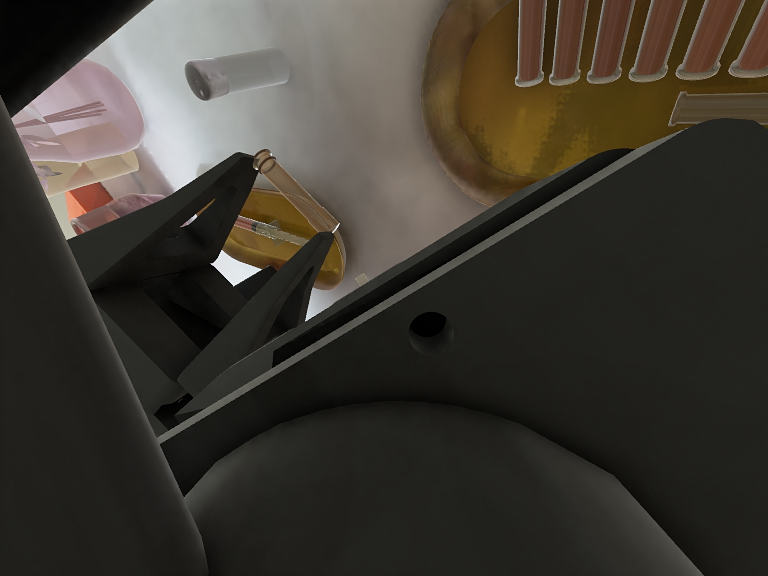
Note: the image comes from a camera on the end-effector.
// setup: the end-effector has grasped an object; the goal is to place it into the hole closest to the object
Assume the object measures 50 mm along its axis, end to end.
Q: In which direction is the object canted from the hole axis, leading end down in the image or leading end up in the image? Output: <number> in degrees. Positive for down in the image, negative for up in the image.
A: -16

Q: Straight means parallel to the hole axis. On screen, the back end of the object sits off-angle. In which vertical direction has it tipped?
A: Down

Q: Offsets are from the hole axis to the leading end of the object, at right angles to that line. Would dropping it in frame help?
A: No

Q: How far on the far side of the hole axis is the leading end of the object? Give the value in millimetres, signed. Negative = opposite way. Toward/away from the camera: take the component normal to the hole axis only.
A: -9.9

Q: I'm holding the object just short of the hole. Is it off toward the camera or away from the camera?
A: It's off toward the camera.

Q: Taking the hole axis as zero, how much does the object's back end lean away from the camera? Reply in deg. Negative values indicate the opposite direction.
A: 4

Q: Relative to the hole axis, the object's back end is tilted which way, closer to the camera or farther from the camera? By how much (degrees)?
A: 4° farther
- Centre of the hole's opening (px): (331, 230)
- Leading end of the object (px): (359, 275)
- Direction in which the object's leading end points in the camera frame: [-0.52, -0.85, -0.09]
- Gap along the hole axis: 22.0 mm
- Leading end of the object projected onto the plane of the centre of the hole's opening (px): (318, 237)
